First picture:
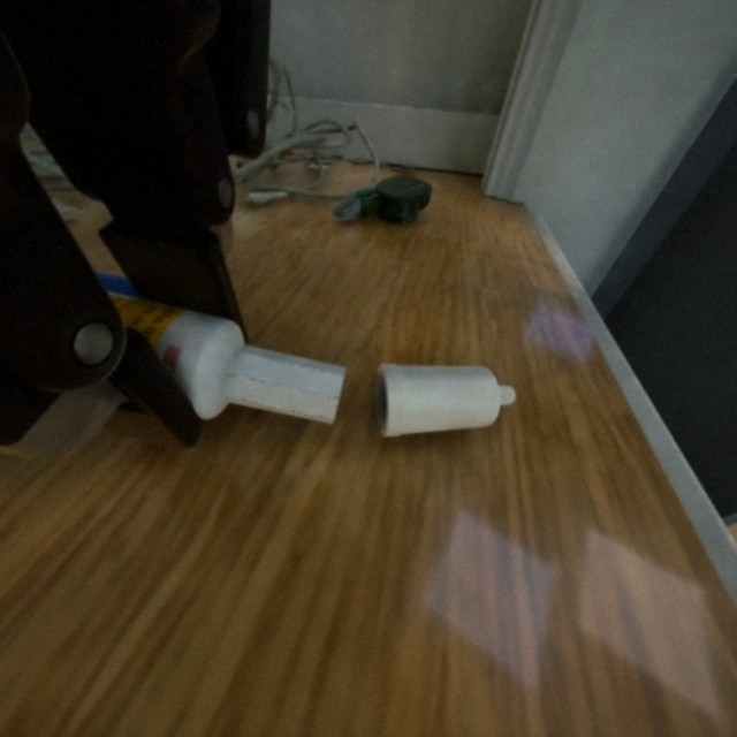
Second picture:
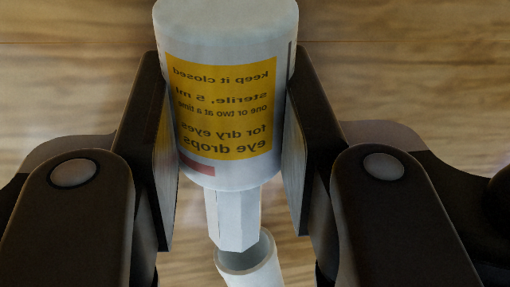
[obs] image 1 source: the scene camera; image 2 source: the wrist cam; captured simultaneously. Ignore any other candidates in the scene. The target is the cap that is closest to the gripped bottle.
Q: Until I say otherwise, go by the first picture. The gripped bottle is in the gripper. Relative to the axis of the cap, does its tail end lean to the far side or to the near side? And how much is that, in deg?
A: 0°

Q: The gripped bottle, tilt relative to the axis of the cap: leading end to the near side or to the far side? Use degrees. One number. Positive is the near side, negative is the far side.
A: 0

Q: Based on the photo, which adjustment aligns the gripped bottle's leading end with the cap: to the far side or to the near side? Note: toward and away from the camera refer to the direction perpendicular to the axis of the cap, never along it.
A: far side

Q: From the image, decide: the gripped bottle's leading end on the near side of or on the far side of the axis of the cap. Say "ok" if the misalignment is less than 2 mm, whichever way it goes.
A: near side

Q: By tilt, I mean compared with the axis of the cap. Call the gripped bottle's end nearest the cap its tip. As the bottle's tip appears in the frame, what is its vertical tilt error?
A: Tip tilted down

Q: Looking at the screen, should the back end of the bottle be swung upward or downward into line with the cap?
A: downward
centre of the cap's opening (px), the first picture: (381, 400)
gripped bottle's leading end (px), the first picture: (339, 395)
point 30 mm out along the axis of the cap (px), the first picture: (267, 404)
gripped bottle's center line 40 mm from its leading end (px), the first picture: (182, 361)
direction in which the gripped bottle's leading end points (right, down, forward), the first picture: [0.97, 0.22, 0.08]
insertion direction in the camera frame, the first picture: [0.99, -0.02, 0.12]
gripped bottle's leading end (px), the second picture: (235, 230)
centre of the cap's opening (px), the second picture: (243, 247)
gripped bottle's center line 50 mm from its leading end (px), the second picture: (229, 76)
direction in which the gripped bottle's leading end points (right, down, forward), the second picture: [-0.01, 0.76, 0.65]
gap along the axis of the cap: 11 mm
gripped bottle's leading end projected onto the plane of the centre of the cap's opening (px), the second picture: (244, 255)
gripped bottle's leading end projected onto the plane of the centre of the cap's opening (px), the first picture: (382, 394)
